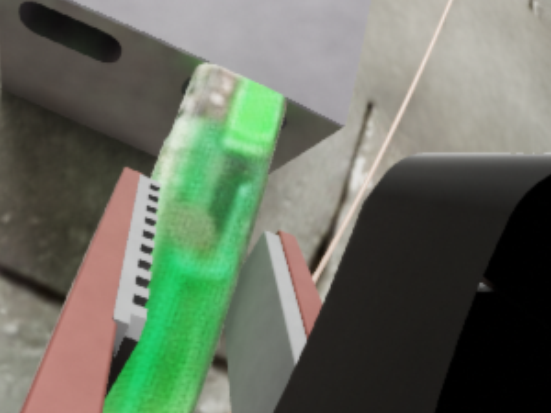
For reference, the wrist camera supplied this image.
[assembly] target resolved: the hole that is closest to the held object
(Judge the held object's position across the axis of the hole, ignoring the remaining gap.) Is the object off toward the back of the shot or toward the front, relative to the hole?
Toward the front
